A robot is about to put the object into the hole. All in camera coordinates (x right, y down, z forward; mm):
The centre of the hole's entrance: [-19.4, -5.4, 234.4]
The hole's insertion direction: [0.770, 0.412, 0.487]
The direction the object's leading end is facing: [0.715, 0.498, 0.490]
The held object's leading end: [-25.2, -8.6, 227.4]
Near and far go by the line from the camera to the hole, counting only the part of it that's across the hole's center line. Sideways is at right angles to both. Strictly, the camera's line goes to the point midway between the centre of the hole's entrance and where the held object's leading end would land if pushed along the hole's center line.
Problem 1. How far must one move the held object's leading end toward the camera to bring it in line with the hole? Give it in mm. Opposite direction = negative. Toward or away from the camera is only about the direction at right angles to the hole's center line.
-2.9

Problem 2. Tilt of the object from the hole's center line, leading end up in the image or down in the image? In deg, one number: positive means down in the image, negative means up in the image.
6

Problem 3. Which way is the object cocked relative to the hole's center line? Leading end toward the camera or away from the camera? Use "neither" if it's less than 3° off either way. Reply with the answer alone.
neither
